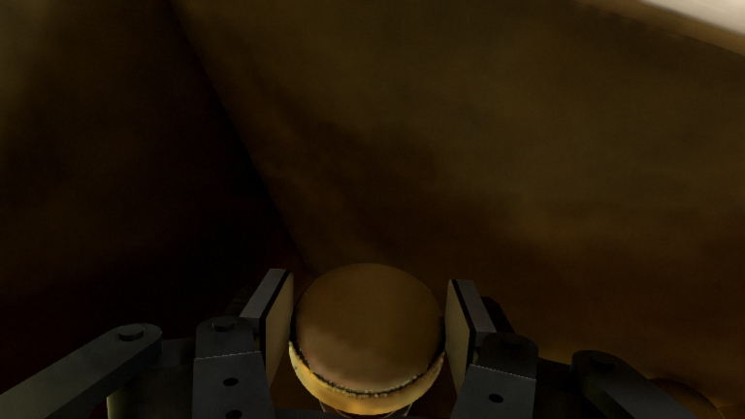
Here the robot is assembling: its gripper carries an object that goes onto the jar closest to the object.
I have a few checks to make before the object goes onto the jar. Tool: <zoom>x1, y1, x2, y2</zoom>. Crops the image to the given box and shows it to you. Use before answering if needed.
<zoom>280, 179, 520, 419</zoom>
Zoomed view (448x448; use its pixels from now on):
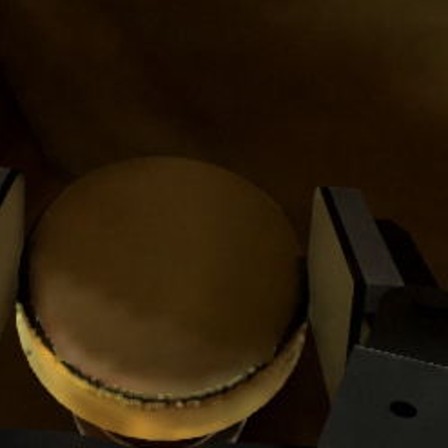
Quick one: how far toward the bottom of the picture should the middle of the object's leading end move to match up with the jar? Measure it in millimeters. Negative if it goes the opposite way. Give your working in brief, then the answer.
Lower end at (162, 298), jar at (160, 351)
Gap along the axis ≈ 70.3 mm
Pushed straight on, it lands at (162, 380)
Its miss has a component of 29.1 px toward the bottom of the picture
Scale that way ≈ 4.22 px/mm
Offset = 29.1 / 4.22 = 6.9 mm
Answer: -6.9
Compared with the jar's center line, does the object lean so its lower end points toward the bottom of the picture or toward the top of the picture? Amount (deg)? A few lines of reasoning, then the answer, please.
Lower end at (162, 298)
10 mm back along its center line: (164, 267)
If it were straight, that would be at (162, 281)
The difference has a component of 15.6 px toward the top of the picture
At about 5.83 px/mm, that's 15.6 / 5.83 = 2.7 mm
Its top leans asin(2.7 / 10) = 16° that way, so its lower end points toward the bottom of the picture
Answer: 16 deg down
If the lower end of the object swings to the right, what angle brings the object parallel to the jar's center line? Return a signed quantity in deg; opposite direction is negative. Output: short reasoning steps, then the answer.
Lower end at (162, 298)
10 mm back along its center line: (164, 267)
If it were straight, that would be at (162, 281)
The difference has a component of 1.7 px to the right
At about 5.94 px/mm, that's 1.7 / 5.94 = 0.3 mm
Its top leans asin(0.3 / 10) = 2° that way, so its lower end points to the left
Answer: 2
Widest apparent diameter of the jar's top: 181 px
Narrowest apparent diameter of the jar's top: 172 px
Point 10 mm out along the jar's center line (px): (160, 341)
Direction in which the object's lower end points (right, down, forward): [-0.04, 0.72, 0.69]
